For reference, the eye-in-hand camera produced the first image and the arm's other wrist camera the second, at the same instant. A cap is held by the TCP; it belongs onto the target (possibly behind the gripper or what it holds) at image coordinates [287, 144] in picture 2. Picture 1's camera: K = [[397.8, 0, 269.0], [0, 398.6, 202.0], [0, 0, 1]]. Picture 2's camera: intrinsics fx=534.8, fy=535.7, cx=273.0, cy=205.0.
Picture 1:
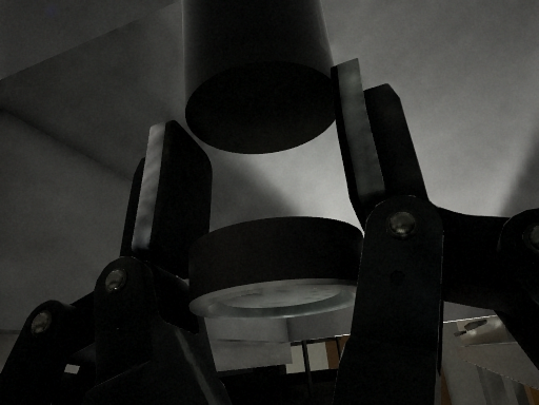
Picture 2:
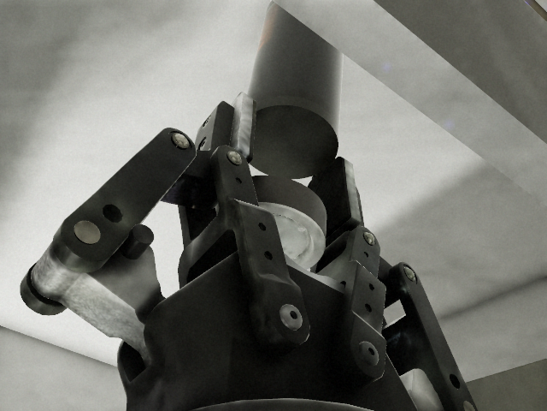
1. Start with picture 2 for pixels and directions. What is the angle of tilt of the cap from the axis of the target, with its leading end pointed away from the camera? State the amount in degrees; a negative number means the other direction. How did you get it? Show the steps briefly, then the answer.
If it were straight, the cap would be seen about 52° from end-on
It's seen about 50° from end-on
Its back end leans 52 - 50 = 2° toward the camera, so its leading end points away from the camera
Answer: 2

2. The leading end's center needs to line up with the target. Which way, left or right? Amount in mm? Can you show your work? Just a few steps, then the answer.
Leading end at (270, 215), target at (287, 144)
Gap along the axis ≈ 35.1 mm
Pushed straight on, it lands at (279, 146)
Its miss has a component of 7.3 px left
Scale that way ≈ 2.51 px/mm
Offset = 7.3 / 2.51 = 2.9 mm
Answer: right, 2.9 mm

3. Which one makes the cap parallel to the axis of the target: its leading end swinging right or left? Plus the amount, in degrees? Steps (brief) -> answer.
Leading end at (270, 215)
10 mm back along its center line: (267, 237)
If it were straight, that would be at (266, 237)
The difference has a component of 0.4 px right
At about 2.89 px/mm, that's 0.4 / 2.89 = 0.1 mm
Its back end leans asin(0.1 / 10) = 1° that way, so its leading end points left
Answer: right, 1°

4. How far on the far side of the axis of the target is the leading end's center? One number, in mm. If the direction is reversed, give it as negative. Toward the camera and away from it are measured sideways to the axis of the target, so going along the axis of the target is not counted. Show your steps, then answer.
Picture 2: leading end at (270, 215), target at (287, 144)
Picture 1: leading end at (276, 249), target at (263, 115)
Let g be the gap along the axis, d the offset away from picture 2's camera, and s the offset to the right in picture 2
s ≈ -2.9 mm
In picture 2 it looks 25.5 mm out along the axis: 0.7 g + 0.72 d + 0.01 s = 25.5
In picture 1 it looks -0.7 mm across the axis (right is positive): 0.77 d + 0.64 s = -0.7
Solving: g = 34.9 mm, d = 1.5 mm
Answer: 1.5
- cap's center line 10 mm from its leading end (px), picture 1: (280, 292)
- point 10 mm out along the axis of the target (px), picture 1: (267, 149)
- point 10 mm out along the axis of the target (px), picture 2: (285, 162)
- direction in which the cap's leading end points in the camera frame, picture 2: [0.09, -0.75, 0.66]
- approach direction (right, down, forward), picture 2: [0.11, -0.77, 0.63]
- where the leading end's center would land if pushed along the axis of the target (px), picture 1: (262, 123)
